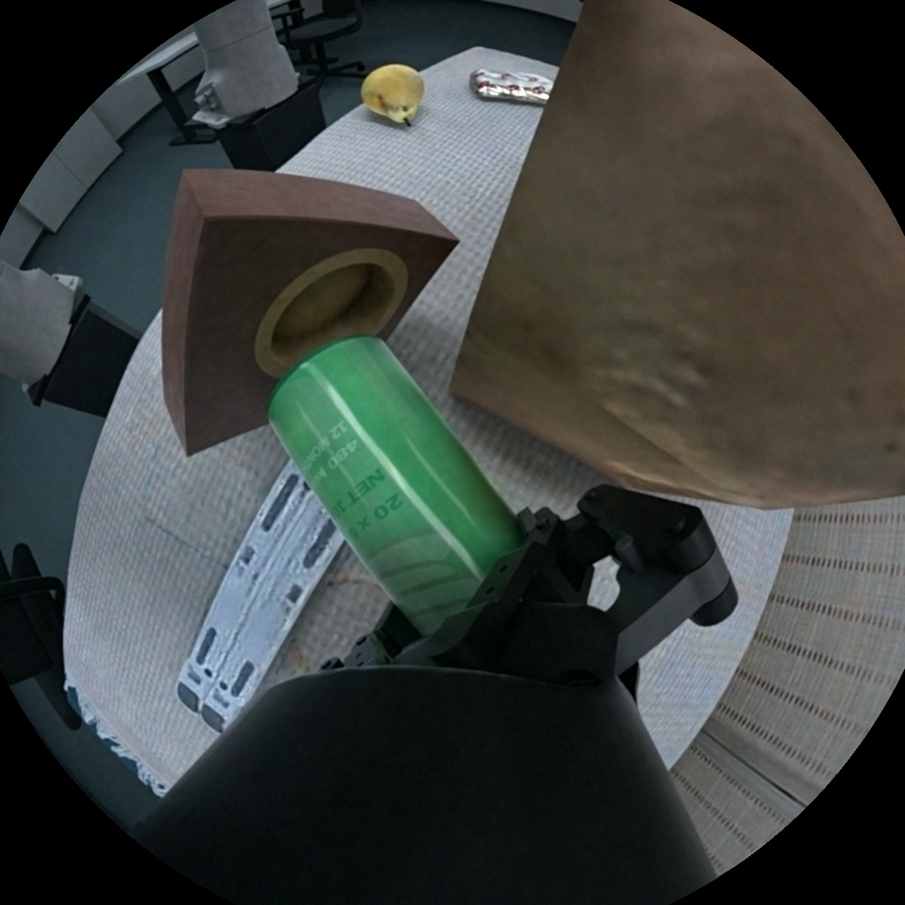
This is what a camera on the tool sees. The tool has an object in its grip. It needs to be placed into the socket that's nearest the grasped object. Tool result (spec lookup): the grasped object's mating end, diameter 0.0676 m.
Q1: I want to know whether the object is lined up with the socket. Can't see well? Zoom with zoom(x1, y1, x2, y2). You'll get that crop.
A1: zoom(150, 160, 590, 600)
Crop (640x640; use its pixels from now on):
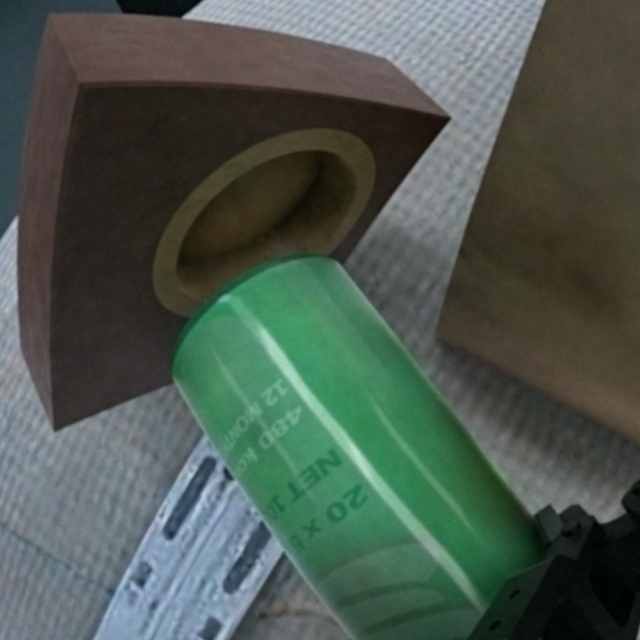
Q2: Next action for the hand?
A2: Shift the object 20.8 mm right and 11.6 mm towards the camera. Then slide it straight in.
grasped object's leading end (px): [256, 321]
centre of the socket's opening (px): [270, 232]
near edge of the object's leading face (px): [222, 285]
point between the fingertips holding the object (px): [466, 598]
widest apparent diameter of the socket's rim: 209 px
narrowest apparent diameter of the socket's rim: 110 px
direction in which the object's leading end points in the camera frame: [-0.60, -0.80, 0.06]
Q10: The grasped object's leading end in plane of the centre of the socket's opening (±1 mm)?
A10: no
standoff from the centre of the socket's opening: 18.9 mm
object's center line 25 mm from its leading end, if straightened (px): [295, 379]
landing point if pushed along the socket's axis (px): [230, 282]
